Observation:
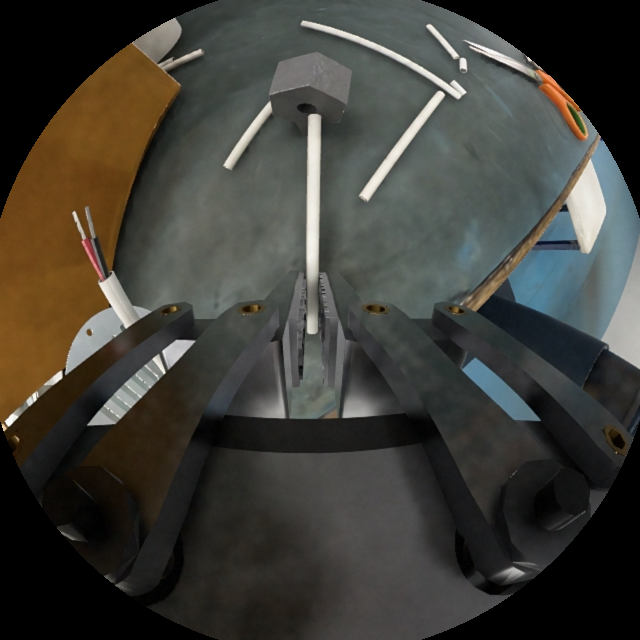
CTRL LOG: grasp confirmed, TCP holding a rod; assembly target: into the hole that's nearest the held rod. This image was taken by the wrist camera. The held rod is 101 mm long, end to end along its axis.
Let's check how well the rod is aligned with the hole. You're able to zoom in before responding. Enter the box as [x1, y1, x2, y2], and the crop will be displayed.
[260, 90, 360, 190]
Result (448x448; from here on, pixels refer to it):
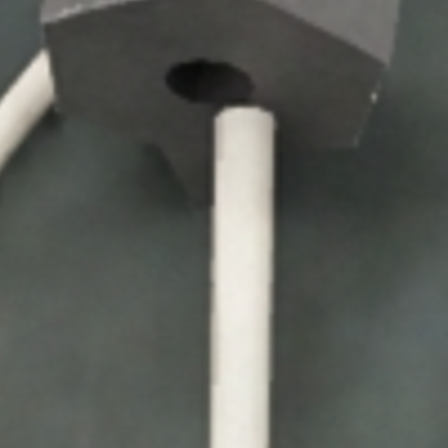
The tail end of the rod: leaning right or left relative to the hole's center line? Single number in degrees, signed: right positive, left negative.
8
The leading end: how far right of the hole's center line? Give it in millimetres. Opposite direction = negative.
4
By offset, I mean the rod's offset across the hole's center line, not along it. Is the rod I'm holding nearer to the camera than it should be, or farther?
It's farther than it should be.
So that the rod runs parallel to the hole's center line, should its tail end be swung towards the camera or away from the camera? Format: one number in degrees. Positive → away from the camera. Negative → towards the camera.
-7
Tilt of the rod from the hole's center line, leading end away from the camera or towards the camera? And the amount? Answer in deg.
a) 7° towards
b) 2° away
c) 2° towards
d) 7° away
a
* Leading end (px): [245, 118]
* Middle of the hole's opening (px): [209, 83]
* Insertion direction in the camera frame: [0.14, -0.94, -0.31]
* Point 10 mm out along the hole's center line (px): [192, 165]
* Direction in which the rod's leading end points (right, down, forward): [0.02, -0.90, -0.43]
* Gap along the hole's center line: 2 mm
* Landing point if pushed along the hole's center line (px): [248, 102]
